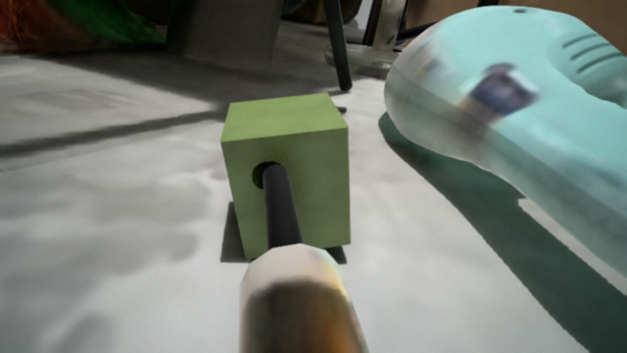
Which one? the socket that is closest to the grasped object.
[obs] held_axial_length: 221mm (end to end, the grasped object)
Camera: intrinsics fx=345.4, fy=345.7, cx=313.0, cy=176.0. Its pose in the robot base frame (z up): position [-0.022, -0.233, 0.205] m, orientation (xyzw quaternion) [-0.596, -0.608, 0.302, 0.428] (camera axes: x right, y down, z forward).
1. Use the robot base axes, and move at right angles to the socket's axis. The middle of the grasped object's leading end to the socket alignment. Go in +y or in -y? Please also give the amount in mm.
1.3 mm -y
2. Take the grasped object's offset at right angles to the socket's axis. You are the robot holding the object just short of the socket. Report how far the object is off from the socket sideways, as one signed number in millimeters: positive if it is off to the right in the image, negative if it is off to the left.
+1.9 mm
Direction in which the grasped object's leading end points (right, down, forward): [-0.12, -0.47, 0.87]
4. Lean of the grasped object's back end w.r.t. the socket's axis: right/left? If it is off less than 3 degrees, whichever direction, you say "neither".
neither
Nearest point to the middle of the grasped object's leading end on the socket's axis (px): [269, 187]
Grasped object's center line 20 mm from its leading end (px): [278, 217]
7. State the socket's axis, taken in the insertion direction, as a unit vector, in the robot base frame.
[-1.00, -0.05, 0.00]
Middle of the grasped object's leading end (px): [275, 174]
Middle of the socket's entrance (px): [268, 176]
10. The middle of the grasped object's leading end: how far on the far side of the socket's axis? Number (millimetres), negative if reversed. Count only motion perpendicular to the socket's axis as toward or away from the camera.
-3.8
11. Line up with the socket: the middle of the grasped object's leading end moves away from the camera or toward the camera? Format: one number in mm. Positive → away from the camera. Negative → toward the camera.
3.8
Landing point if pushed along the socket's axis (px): [274, 163]
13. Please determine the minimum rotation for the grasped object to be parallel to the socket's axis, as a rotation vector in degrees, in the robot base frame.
[0, 0, 1]
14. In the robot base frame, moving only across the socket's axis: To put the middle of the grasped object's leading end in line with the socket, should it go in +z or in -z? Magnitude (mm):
4.0 mm -z
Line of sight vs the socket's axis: 28 degrees
